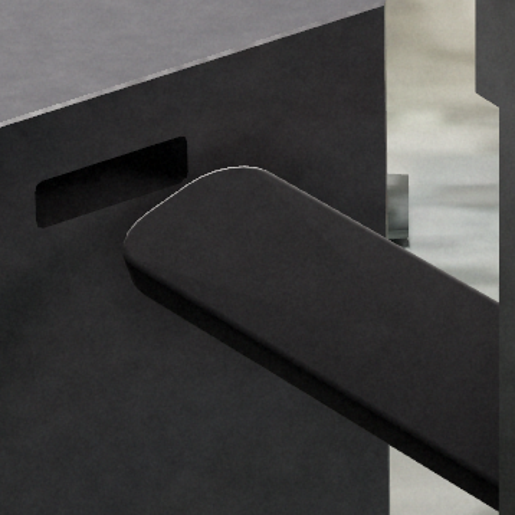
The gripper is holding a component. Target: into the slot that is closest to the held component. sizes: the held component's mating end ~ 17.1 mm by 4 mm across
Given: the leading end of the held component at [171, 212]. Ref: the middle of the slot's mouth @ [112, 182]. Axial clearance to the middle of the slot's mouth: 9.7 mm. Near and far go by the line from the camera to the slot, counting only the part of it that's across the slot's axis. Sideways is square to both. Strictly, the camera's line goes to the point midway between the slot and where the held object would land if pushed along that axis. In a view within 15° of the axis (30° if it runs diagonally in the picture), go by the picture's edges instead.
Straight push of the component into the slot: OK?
Not yet. Turn the component 19° clockwise, as seen from its rear end. Then push it straight in.
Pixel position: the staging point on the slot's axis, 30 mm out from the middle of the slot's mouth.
[300, 286]
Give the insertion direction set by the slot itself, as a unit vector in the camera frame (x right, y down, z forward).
[-0.54, -0.34, 0.77]
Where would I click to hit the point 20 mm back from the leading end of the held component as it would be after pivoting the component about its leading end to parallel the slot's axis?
[298, 283]
